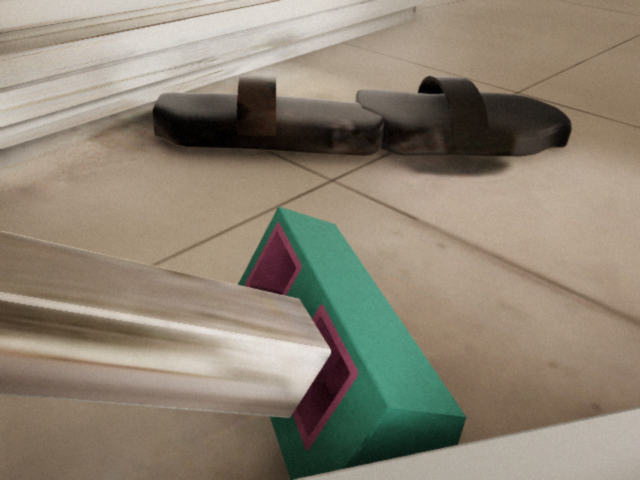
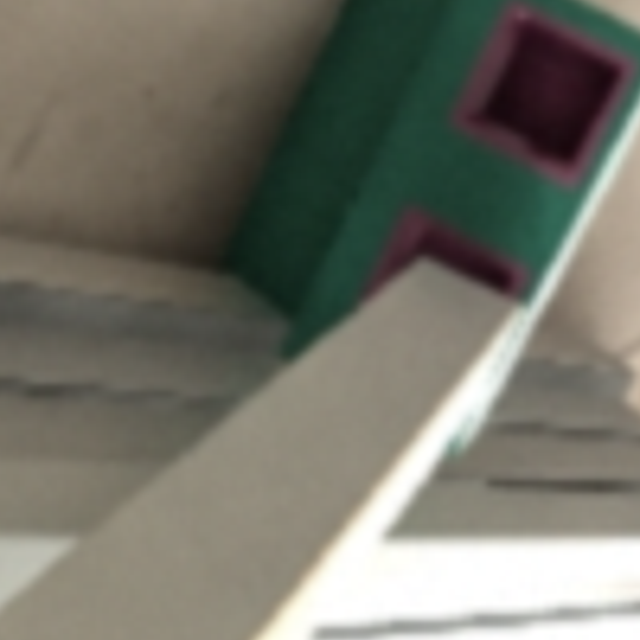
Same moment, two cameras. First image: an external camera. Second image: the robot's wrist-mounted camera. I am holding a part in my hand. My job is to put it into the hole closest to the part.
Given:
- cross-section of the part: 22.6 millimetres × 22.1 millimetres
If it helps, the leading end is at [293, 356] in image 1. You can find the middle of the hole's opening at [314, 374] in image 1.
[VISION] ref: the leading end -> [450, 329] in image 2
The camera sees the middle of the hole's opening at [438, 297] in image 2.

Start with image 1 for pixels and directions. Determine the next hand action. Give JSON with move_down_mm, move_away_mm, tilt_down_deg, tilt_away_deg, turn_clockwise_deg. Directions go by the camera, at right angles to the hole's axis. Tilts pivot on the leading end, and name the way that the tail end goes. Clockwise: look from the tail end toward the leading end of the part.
{"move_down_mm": 3.9, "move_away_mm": 5.5, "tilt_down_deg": 0, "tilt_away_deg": 4, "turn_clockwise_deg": 2}
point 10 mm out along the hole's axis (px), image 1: [283, 370]
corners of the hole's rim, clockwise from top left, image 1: [320, 315], [350, 373], [308, 438], [284, 375]
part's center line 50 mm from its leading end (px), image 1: [102, 326]
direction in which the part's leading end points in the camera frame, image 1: [0.78, 0.24, 0.57]
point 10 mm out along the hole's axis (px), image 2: [426, 305]
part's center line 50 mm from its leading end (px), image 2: [385, 399]
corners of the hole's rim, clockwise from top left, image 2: [412, 219], [515, 276], [463, 375], [362, 319]
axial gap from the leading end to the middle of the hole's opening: 1.1 cm
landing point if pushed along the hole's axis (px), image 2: [462, 320]
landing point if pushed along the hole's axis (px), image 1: [327, 362]

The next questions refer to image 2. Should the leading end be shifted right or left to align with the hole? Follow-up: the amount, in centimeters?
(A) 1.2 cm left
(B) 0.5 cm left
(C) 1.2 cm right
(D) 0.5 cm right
B

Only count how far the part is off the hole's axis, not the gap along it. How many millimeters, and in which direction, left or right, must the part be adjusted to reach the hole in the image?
5 mm, left
